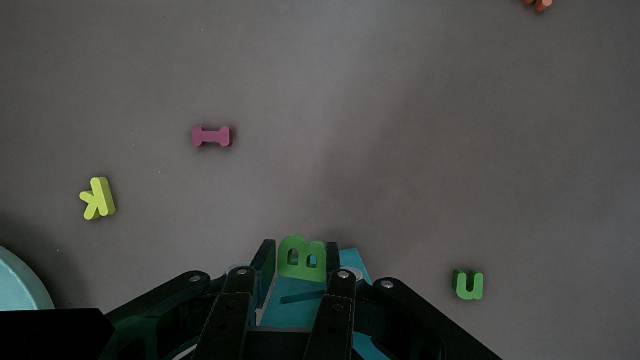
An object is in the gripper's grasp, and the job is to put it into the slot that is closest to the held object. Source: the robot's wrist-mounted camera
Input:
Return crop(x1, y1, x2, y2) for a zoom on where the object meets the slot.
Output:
crop(220, 200, 350, 330)
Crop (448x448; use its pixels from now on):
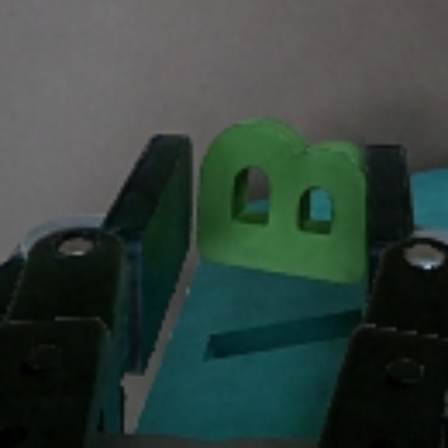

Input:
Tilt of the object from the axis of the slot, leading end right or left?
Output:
Left

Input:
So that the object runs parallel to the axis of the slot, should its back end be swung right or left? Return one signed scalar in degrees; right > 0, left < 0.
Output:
-15

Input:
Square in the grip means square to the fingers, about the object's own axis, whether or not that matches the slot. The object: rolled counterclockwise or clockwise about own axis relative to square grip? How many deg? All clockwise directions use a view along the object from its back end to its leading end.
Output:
Clockwise, 13 degrees

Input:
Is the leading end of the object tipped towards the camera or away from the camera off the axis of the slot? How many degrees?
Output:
Towards, 3 degrees

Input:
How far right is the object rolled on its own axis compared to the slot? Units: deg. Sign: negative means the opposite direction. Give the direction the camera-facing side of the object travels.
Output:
-13

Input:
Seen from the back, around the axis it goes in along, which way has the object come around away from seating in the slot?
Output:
Clockwise

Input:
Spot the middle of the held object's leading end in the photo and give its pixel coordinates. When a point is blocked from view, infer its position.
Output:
[284, 265]

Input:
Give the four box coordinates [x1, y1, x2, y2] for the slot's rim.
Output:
[202, 305, 382, 361]

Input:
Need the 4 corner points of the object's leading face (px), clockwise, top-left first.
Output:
[197, 260], [214, 246], [370, 270], [361, 286]

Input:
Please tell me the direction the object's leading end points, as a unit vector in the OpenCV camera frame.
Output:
[-0.07, 1.00, -0.03]

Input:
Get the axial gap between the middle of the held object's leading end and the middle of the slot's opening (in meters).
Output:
0.0132 m

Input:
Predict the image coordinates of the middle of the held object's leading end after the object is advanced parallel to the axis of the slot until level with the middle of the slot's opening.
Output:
[297, 336]

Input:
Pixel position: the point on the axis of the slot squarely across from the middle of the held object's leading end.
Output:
[280, 262]

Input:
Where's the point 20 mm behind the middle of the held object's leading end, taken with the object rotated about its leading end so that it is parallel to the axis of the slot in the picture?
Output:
[263, 156]

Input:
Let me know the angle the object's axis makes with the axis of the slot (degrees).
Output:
15 degrees
